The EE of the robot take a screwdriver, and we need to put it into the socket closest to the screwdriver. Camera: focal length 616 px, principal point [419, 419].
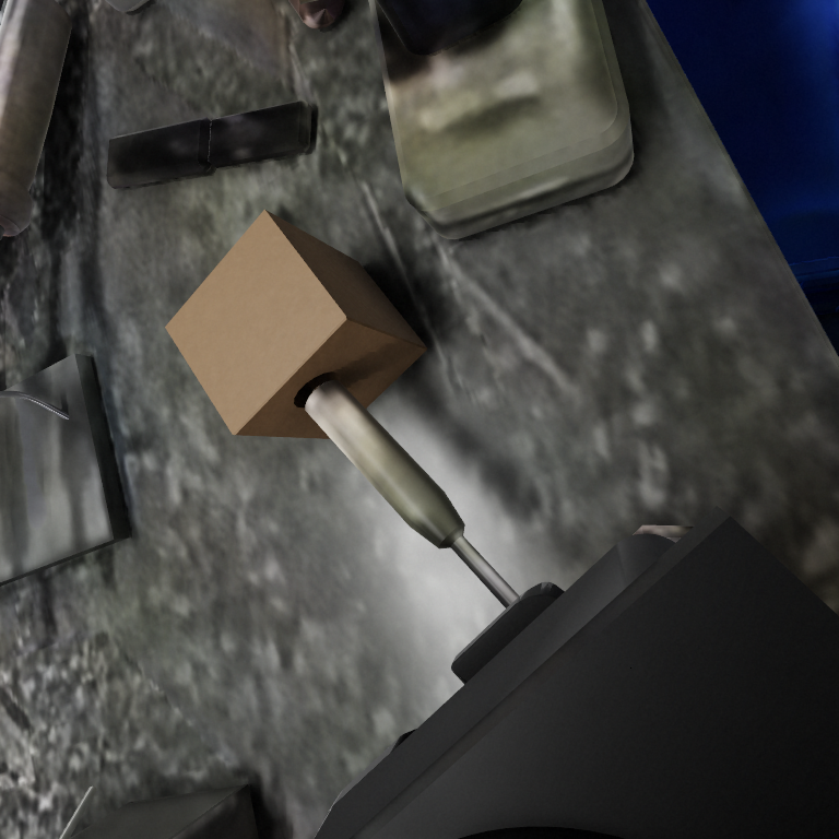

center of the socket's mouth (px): [317, 390]
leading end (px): [319, 392]
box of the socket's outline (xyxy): [293, 371, 340, 407]
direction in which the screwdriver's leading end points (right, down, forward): [-0.66, -0.67, 0.35]
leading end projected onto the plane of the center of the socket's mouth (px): [317, 390]
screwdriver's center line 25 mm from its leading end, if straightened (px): [363, 455]
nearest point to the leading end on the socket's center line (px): [319, 392]
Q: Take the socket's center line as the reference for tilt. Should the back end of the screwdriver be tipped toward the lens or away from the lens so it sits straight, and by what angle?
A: Away from the lens, 3°
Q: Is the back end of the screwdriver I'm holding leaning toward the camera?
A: Yes.
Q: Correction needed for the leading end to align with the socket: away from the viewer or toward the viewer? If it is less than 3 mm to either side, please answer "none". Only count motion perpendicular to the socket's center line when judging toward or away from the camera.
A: none
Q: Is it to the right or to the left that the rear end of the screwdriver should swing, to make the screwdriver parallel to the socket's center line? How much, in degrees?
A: left, 7 degrees
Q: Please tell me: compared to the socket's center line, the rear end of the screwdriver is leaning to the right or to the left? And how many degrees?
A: right, 7 degrees
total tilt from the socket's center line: 7 degrees
